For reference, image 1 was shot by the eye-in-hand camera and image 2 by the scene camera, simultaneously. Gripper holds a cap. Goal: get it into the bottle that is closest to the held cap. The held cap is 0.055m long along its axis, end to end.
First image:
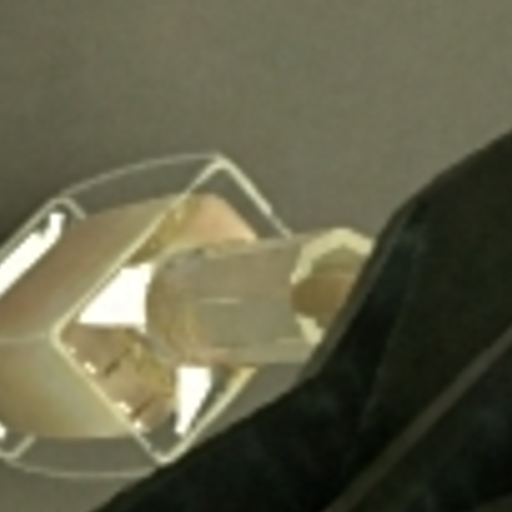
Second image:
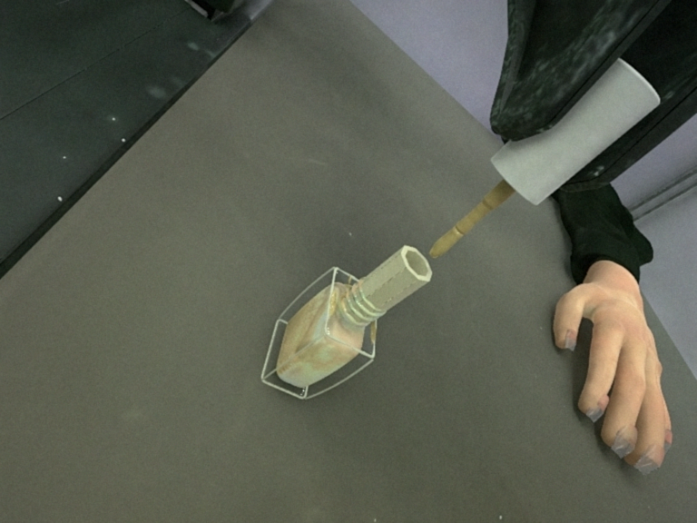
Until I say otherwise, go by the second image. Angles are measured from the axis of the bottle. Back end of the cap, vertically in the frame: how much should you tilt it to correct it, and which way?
5°, down
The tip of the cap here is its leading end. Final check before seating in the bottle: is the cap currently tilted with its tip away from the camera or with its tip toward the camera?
It is tilted with its tip 4° toward the camera.
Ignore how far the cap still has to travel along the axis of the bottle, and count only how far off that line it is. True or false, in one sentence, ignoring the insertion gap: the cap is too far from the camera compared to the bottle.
True, it is too far from the camera.
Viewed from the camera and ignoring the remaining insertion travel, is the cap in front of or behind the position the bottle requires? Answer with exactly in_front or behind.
behind
